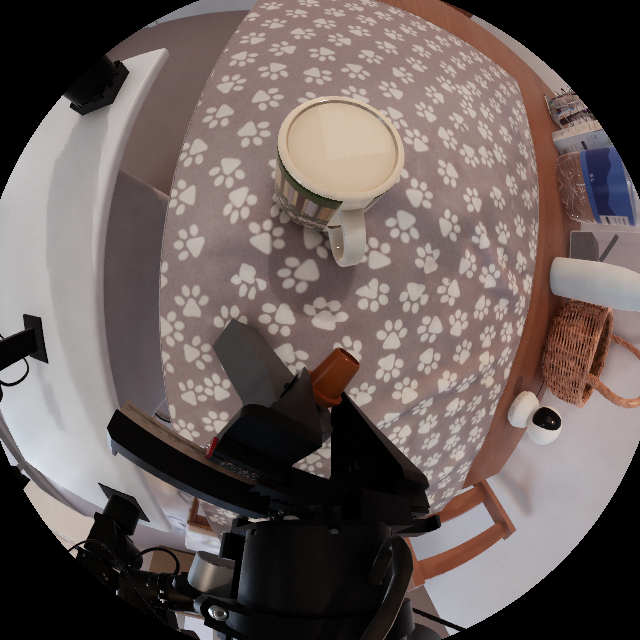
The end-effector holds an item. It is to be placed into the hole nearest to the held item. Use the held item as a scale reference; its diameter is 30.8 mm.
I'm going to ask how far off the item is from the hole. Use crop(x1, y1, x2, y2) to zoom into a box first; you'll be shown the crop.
crop(270, 320, 370, 420)
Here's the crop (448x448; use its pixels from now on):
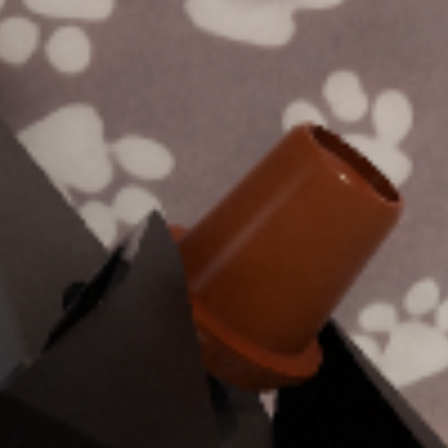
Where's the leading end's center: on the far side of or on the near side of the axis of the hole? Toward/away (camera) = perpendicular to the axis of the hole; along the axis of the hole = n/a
Far side
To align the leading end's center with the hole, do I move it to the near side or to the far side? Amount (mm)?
Near side, 3.5 mm
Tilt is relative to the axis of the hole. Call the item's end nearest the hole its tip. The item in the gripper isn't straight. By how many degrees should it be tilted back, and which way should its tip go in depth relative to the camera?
6°, tip toward the camera
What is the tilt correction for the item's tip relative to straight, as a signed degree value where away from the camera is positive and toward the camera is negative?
-6°
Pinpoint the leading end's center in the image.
[211, 329]
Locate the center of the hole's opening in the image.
[151, 360]
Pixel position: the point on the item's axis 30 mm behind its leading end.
[344, 177]
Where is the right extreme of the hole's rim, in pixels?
[234, 435]
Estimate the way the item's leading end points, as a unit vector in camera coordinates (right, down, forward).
[-0.61, 0.78, 0.16]
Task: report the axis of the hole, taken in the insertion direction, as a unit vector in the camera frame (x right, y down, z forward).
[-0.65, 0.76, 0.07]
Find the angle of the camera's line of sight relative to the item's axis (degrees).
67°
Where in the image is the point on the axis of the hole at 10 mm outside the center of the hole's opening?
[196, 313]
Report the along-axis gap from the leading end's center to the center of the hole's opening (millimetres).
8.5 mm
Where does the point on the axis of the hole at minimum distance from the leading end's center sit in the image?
[190, 320]
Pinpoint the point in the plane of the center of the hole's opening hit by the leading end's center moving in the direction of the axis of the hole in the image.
[173, 368]
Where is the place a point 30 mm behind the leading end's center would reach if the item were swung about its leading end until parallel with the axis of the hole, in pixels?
[350, 177]
